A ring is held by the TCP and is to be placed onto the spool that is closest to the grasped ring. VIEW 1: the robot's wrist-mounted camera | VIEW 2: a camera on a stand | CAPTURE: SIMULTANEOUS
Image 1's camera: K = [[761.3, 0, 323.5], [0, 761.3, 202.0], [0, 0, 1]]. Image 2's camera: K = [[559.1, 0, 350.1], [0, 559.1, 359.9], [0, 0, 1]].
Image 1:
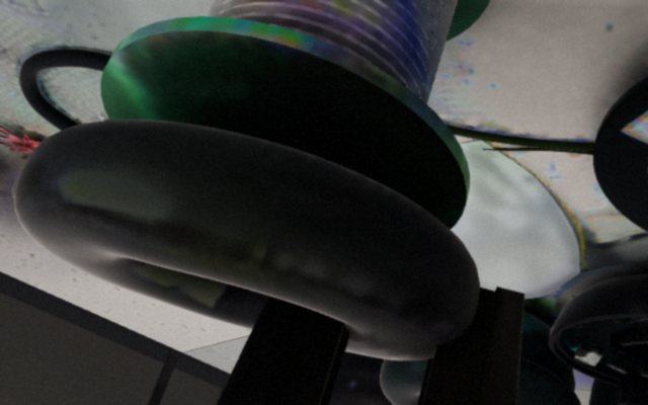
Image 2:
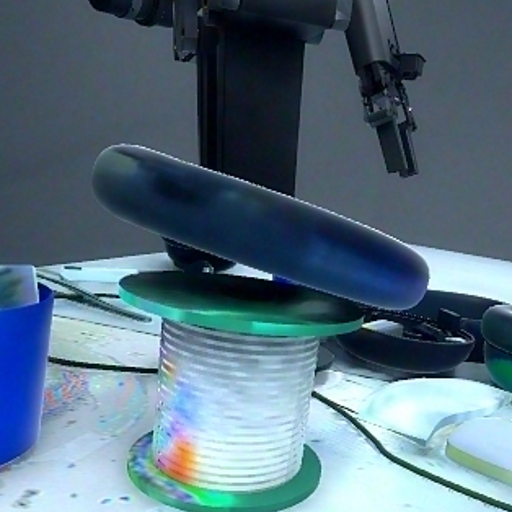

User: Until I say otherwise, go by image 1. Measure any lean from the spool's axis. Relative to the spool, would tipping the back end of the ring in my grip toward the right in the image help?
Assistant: No

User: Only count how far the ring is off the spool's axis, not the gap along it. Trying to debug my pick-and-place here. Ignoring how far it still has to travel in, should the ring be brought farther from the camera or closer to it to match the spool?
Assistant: Closer

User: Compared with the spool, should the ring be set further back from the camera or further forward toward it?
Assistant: Further forward

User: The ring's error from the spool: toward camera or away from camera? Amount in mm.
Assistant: Away from camera, 3 mm.

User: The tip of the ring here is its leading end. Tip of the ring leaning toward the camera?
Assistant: Yes

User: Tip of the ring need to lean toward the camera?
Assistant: No
